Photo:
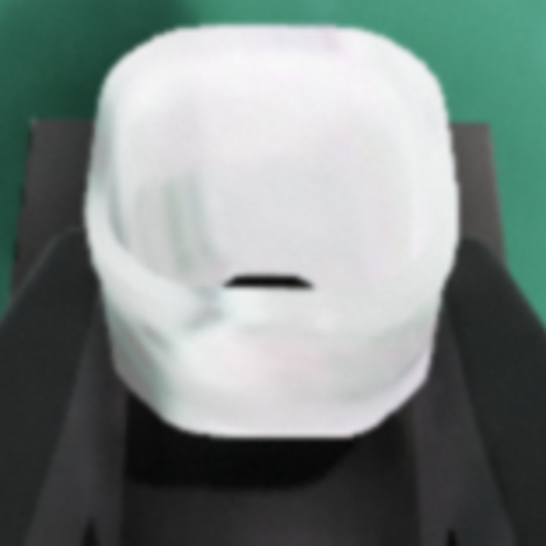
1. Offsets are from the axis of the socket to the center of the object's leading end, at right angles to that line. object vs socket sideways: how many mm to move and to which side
3.3 mm, left
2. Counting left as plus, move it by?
3.3 mm
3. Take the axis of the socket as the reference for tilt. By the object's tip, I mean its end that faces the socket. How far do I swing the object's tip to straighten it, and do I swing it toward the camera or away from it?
10°, away from the camera
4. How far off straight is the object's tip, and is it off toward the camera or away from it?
10°, toward the camera
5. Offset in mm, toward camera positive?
2.9 mm
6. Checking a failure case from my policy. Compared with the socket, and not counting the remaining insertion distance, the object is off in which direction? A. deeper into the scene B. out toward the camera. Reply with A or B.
B
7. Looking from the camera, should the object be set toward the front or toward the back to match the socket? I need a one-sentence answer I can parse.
It should be set toward the back.
